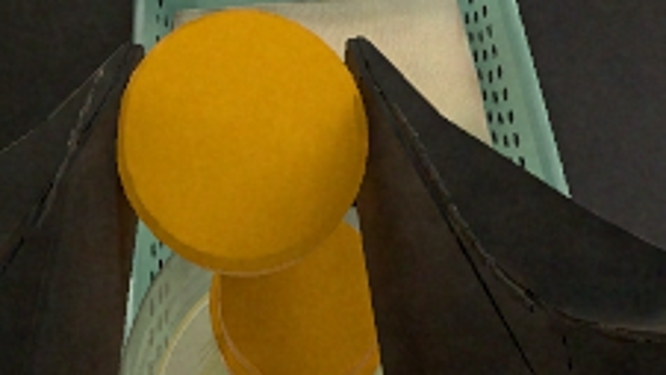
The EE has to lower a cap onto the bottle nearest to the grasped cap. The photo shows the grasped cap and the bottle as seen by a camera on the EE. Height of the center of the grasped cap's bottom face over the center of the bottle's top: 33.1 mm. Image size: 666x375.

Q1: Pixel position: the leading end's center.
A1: [243, 149]
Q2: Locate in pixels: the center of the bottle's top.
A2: [300, 289]
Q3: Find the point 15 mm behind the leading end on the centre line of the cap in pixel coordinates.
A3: [240, 129]
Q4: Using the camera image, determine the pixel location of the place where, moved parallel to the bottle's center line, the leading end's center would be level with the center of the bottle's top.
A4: [251, 225]
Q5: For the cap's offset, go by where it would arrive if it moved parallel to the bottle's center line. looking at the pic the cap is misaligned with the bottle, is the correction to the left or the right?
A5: to the right
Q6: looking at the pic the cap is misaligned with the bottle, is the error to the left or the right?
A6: to the left
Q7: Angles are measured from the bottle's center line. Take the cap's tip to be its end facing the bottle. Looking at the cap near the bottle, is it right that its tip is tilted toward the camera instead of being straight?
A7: No
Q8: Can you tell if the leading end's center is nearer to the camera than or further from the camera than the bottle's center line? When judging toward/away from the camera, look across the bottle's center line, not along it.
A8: Further
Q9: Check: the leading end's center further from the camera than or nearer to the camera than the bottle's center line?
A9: Further
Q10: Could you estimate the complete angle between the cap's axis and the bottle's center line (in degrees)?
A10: 13°
